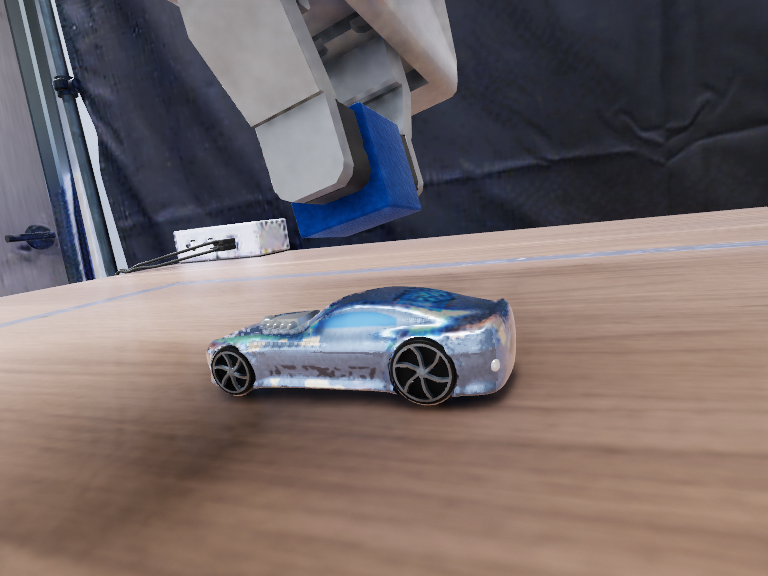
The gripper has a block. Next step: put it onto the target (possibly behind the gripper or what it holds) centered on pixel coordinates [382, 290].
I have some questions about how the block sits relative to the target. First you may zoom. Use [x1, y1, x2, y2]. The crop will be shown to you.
[250, 140, 480, 370]
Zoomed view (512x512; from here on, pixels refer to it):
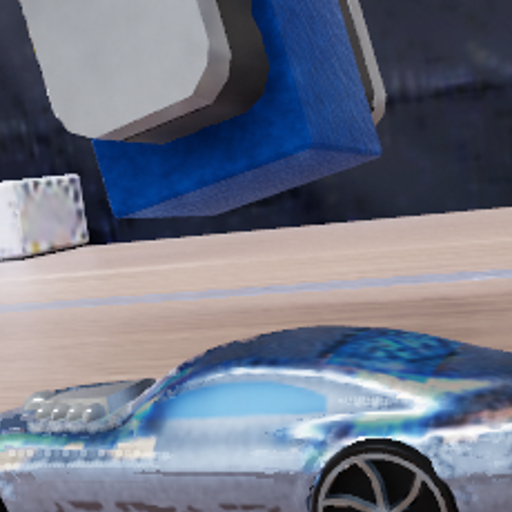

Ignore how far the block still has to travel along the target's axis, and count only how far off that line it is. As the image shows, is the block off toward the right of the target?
No

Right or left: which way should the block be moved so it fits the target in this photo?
right

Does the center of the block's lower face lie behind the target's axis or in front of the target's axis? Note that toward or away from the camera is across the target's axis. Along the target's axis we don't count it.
Behind

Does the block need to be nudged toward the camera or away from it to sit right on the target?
Toward it

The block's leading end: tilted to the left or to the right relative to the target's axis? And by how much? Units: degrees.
Right, 9°

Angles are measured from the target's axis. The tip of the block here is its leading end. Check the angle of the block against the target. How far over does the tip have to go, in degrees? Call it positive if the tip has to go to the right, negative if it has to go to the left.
-9°

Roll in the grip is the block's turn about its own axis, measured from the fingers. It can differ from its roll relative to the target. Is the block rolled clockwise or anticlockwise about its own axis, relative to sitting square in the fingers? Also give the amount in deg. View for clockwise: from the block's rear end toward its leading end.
Anticlockwise, 1°

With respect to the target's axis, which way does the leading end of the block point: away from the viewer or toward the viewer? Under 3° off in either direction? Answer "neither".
Toward

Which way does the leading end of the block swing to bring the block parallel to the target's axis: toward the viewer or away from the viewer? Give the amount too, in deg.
Away, 9°

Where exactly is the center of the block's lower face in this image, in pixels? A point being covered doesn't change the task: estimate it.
(256,186)

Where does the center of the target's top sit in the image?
(293,335)

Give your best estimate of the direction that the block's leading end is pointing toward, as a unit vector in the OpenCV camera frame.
[0.28, 0.96, 0.01]

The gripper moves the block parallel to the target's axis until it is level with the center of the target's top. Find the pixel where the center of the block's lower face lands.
(271,315)
